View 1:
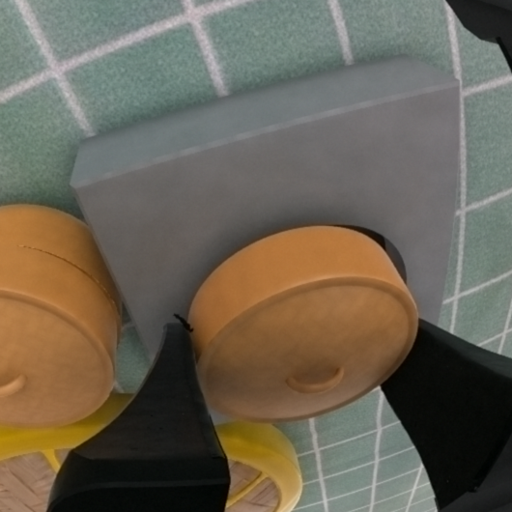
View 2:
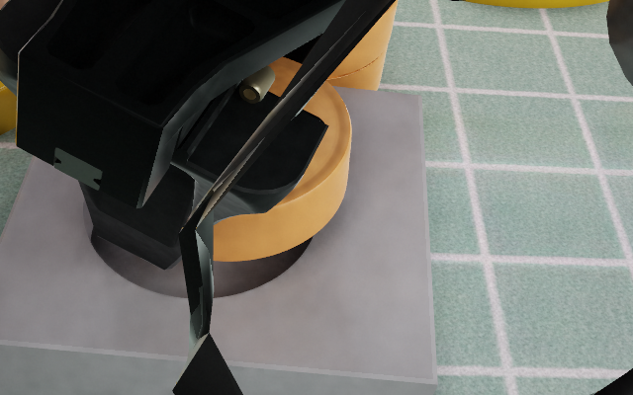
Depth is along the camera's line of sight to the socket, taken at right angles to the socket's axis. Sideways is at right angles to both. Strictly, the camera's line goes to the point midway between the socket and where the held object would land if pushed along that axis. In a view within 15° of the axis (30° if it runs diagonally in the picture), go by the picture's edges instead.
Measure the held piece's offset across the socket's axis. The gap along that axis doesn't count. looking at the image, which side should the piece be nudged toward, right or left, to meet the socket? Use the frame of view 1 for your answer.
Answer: right

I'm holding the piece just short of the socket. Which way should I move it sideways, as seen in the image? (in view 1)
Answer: Right.

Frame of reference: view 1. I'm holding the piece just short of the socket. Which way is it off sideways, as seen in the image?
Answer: Left.

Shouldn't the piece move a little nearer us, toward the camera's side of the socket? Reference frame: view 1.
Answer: No

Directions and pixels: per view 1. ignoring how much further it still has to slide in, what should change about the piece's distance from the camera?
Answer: make it farther

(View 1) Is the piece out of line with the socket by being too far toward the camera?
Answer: Yes

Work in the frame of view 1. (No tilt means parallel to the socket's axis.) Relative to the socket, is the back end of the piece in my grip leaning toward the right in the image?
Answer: No

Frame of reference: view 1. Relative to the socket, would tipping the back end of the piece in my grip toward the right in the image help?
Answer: Yes

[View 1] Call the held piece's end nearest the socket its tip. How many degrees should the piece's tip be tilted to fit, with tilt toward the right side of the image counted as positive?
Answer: -2°

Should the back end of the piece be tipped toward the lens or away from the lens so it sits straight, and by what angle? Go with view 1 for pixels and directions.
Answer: Toward the lens, 3°
